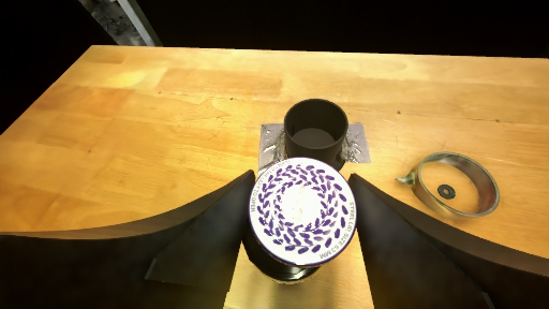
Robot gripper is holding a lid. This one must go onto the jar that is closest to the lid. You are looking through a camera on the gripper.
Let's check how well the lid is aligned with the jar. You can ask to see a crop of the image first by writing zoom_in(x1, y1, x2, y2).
zoom_in(220, 109, 420, 309)
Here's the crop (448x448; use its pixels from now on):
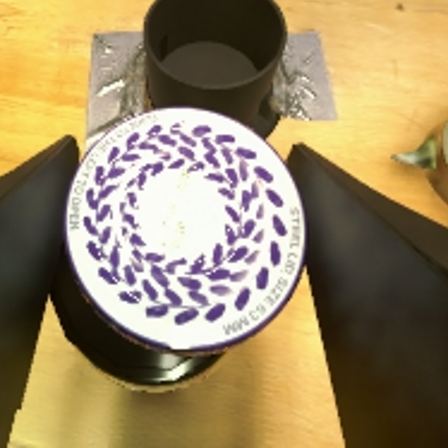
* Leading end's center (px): [180, 220]
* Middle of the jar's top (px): [145, 257]
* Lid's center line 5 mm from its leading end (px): [180, 215]
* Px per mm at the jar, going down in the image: 3.6
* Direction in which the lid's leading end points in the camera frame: [0.10, 0.50, 0.86]
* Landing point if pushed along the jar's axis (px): [180, 224]

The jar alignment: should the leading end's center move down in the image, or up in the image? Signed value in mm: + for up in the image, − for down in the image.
-9.2

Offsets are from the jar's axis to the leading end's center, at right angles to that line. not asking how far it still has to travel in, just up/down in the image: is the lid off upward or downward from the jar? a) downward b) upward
b

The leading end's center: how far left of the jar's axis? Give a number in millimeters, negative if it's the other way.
-10.6

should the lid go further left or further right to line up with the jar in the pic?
further left

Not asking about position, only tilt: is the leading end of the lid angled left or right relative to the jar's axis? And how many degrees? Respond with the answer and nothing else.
0°
